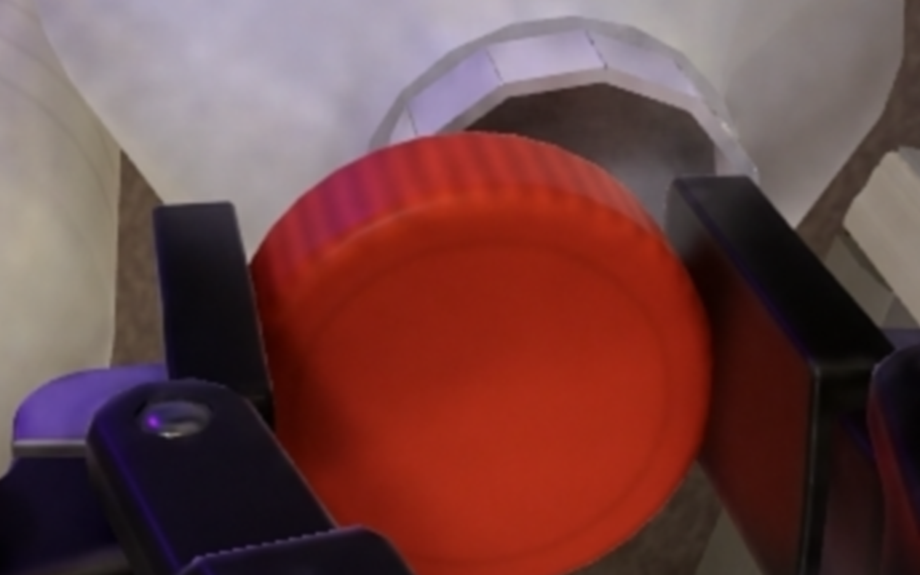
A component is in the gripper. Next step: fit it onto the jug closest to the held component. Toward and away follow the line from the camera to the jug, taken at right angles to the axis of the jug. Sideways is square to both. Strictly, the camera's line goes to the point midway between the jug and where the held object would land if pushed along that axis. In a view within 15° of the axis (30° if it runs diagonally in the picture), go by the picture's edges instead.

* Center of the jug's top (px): (570, 243)
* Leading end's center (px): (452, 329)
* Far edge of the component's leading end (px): (519, 502)
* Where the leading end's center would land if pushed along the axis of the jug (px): (444, 304)
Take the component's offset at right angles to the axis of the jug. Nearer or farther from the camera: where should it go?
nearer
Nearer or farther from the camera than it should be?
farther
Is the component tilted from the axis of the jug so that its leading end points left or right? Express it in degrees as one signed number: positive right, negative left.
-2
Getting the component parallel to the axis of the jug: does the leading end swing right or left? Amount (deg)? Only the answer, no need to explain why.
Right, 2°
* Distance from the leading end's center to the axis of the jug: 12.5 mm
